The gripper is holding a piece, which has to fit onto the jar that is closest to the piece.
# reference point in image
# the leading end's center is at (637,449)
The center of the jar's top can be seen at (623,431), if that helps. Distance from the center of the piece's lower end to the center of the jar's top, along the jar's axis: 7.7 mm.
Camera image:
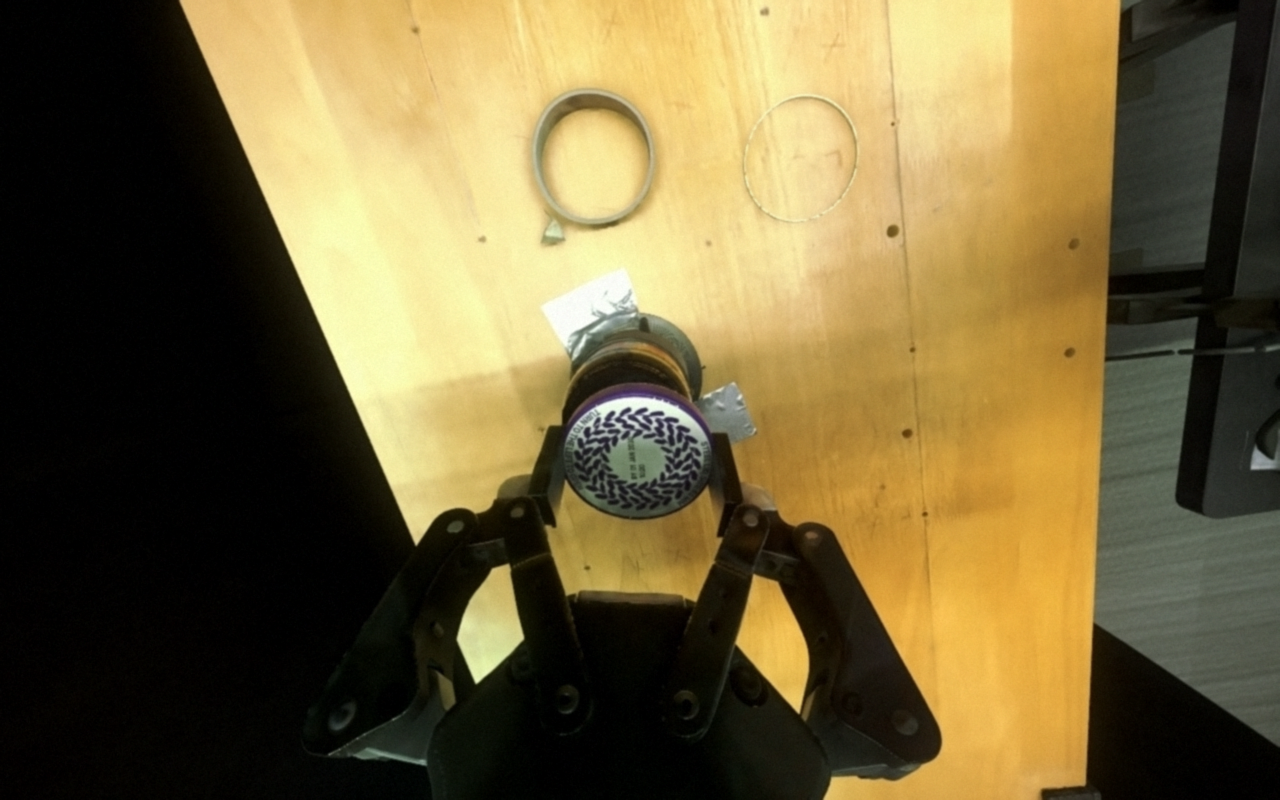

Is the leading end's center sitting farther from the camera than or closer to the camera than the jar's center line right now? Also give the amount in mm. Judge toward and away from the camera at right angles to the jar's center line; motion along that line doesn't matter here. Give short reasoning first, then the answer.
Leading end at (637,449), jar at (623,431)
Gap along the axis ≈ 7.7 mm
Pushed straight on, it lands at (638,443)
Its miss has a component of 9.9 px farther from the camera
Scale that way ≈ 2.04 px/mm
Offset = 9.9 / 2.04 = 4.9 mm
=> 4.9 mm farther
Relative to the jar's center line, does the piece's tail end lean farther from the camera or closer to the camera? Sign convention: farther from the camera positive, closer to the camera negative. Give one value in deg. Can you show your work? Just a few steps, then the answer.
If it were straight, the piece would be seen about 21° from end-on
It's seen about 34° from end-on
Its tail end leans 34 - 21 = 13° farther from the camera, so its leading end points closer to the camera
=> 13
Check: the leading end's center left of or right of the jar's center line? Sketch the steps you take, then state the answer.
Leading end at (637,449), jar at (623,431)
Gap along the axis ≈ 7.7 mm
Pushed straight on, it lands at (638,443)
Its miss has a component of 16.0 px right
Scale that way ≈ 2.15 px/mm
Offset = 16.0 / 2.15 = 7.4 mm
=> right
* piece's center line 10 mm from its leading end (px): (637,462)
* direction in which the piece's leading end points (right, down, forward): [0.02, -0.45, 0.89]
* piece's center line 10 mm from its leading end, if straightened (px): (637,458)
